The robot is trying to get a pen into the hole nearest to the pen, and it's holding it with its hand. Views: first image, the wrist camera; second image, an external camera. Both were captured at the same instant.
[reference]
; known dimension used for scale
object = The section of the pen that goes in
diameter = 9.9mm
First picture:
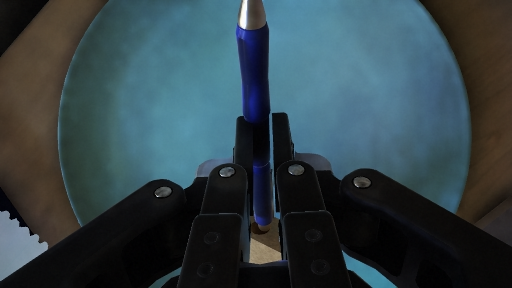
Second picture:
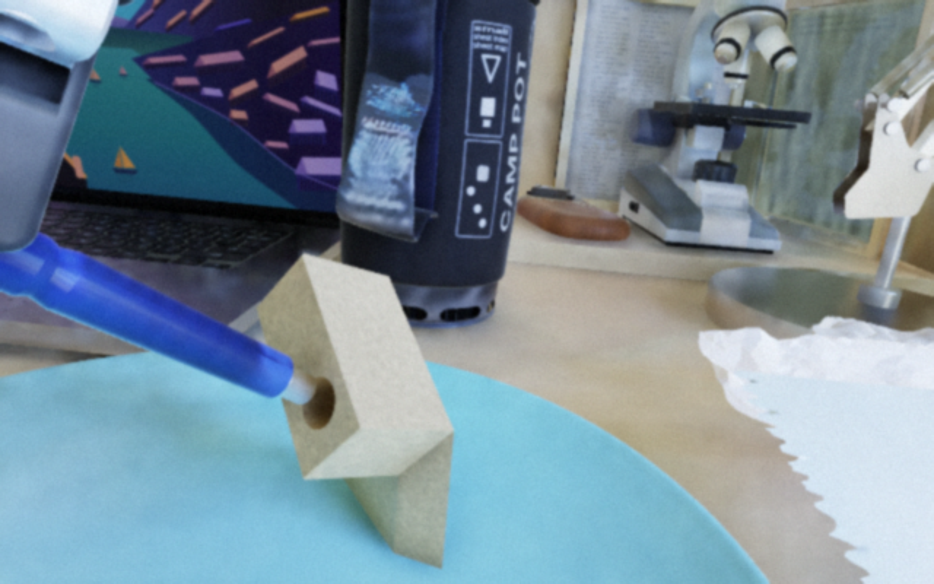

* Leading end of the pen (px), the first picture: [264, 226]
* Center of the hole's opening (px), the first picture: [260, 227]
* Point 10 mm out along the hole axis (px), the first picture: [259, 213]
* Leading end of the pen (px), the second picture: [307, 390]
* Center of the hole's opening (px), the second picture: [318, 403]
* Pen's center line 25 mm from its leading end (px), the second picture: [215, 350]
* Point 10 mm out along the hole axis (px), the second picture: [279, 400]
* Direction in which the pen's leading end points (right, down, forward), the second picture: [0.53, 0.43, 0.73]
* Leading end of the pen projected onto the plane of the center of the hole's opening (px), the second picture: [314, 391]
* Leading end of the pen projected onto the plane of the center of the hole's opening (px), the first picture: [264, 229]
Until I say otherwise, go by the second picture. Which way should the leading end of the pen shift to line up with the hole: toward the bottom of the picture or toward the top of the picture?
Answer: Down
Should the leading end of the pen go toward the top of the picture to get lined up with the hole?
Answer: No
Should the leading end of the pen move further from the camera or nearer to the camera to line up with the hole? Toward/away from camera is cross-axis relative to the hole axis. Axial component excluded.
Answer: Nearer
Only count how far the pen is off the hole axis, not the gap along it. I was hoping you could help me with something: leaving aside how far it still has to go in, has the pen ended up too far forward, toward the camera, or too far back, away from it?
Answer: back
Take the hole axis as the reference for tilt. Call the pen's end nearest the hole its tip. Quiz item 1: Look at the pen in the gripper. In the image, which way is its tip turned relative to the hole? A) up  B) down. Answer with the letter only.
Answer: B
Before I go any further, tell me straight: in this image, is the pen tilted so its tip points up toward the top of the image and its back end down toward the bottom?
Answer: No
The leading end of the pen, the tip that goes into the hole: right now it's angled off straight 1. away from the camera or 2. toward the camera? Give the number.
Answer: 1
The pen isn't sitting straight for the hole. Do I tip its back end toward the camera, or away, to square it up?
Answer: Away
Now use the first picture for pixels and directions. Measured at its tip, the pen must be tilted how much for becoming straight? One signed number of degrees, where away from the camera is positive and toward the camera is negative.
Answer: -16°
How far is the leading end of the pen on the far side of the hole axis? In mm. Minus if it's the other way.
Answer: -1.9
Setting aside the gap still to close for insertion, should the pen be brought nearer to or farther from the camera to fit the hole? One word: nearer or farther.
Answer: farther
